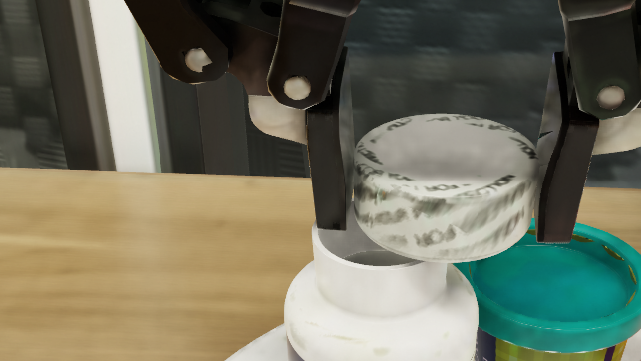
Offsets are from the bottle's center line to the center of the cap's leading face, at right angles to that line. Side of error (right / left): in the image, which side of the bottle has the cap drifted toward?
Right
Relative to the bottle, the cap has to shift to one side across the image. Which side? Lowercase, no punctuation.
left
